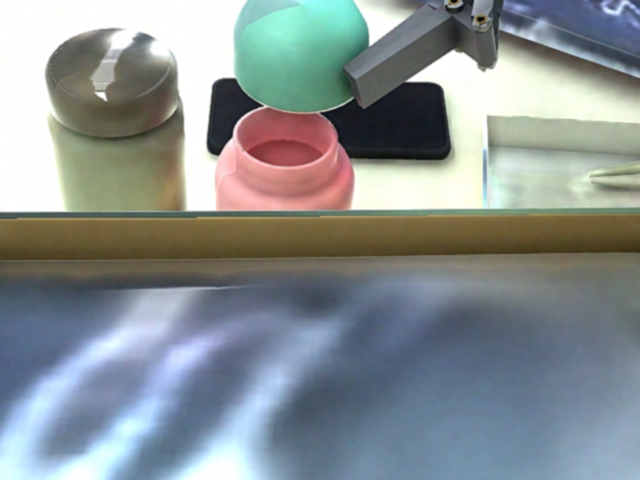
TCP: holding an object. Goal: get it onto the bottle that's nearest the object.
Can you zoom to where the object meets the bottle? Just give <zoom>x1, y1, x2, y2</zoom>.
<zoom>150, 0, 430, 280</zoom>
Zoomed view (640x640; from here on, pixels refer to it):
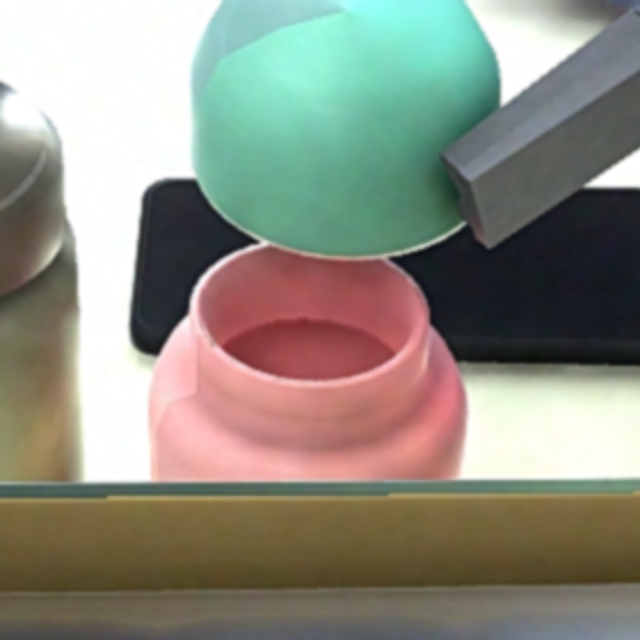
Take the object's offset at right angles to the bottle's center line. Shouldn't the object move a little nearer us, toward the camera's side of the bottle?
Yes
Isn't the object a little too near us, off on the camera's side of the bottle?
No
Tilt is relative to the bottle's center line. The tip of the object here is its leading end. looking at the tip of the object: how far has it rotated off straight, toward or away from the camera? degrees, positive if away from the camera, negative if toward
+4.0°
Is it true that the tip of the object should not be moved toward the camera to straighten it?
No
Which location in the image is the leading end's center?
(344, 158)
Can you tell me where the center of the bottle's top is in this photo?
(308, 311)
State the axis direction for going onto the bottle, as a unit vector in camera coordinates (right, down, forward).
[-0.03, 0.74, 0.67]
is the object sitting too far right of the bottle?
yes
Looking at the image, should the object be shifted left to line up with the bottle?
Yes
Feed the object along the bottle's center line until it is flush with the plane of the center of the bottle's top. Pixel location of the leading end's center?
(341, 245)
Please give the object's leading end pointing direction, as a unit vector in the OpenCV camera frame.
[-0.02, 0.69, 0.72]
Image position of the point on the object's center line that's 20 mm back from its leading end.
(345, 88)
